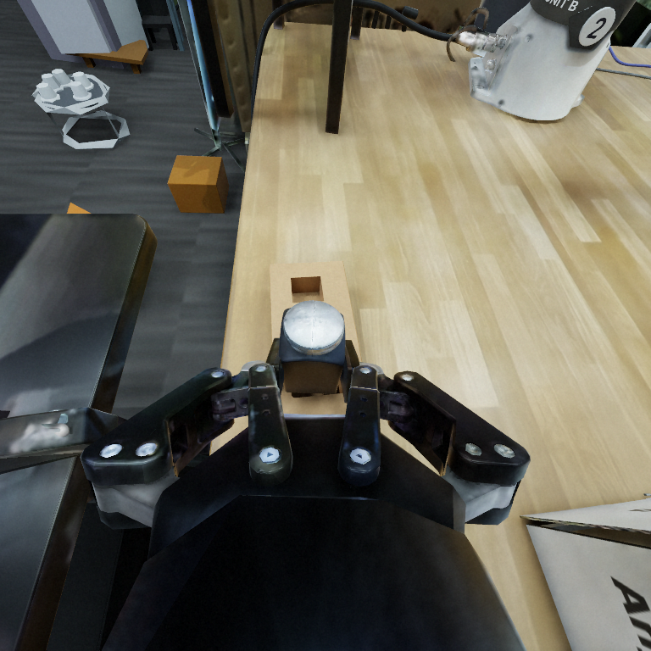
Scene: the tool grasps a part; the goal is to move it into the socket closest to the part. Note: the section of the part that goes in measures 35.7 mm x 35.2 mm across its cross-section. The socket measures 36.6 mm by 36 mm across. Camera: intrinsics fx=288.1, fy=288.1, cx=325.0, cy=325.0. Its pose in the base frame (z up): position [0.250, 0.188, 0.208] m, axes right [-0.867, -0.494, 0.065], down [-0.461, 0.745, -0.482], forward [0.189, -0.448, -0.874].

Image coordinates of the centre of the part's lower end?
[311, 369]

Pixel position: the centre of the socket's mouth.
[315, 370]

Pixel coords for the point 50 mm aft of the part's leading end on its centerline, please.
[314, 337]

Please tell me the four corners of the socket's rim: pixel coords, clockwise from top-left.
[288, 349], [337, 345], [344, 392], [291, 398]

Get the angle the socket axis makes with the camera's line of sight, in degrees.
20.0°

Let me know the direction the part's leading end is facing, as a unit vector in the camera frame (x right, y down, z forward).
[-0.07, 0.49, 0.87]

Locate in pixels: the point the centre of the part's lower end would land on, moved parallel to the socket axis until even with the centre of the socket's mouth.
[311, 369]

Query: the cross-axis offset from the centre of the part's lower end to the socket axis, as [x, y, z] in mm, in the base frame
[-2.8, -1.0, 0.0]

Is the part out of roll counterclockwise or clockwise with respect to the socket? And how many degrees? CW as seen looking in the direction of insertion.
clockwise, 7.7°

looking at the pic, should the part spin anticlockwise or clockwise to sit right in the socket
anticlockwise

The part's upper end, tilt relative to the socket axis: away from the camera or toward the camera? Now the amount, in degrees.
away, 0.7°

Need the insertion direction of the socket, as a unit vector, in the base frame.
[0.00, 0.00, -1.00]
